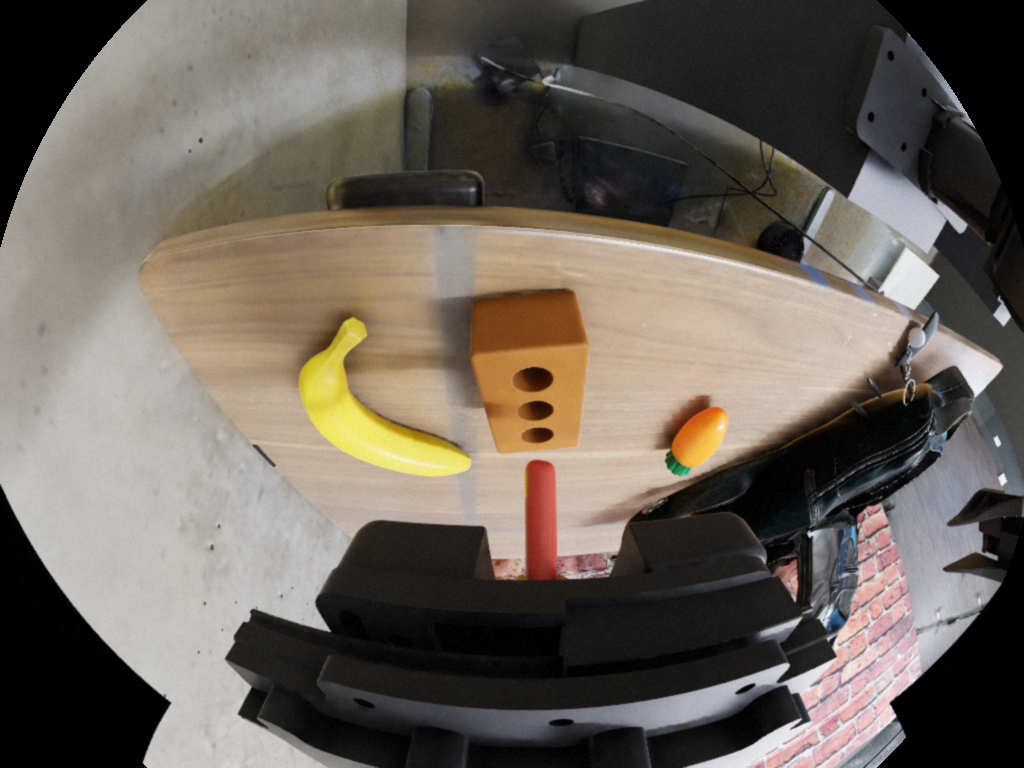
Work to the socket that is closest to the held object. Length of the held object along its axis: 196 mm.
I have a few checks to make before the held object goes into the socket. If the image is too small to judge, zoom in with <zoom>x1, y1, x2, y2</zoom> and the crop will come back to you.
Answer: <zoom>420, 340, 680, 600</zoom>
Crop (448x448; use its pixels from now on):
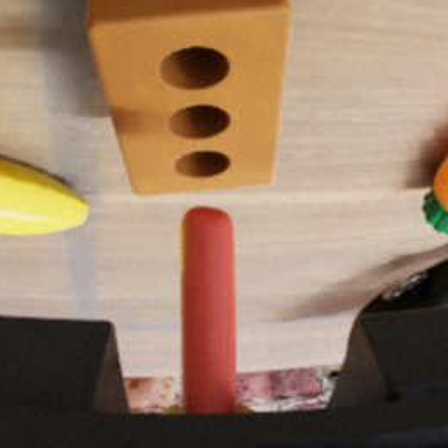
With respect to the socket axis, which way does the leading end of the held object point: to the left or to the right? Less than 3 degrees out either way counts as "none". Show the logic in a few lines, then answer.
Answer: Leading end at (206, 210)
50 mm back along its center line: (193, 384)
If it were straight, that would be at (221, 384)
The difference has a component of 27.2 px to the left
At about 3.98 px/mm, that's 27.2 / 3.98 = 6.8 mm
Its rear end leans asin(6.8 / 50) = 8° that way, so its leading end points to the right
Answer: Right
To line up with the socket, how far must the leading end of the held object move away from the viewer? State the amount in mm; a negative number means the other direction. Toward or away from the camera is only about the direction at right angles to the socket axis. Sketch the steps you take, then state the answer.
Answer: Leading end at (206, 210), socket at (198, 122)
Gap along the axis ≈ 33.0 mm
Pushed straight in, it lands at (197, 115)
Its miss has a component of 7.7 px toward the viewer
Scale that way ≈ 1.75 px/mm
Offset = 7.7 / 1.75 = 4.4 mm
Answer: 4.4
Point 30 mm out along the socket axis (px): (206, 208)
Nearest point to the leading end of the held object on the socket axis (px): (207, 217)
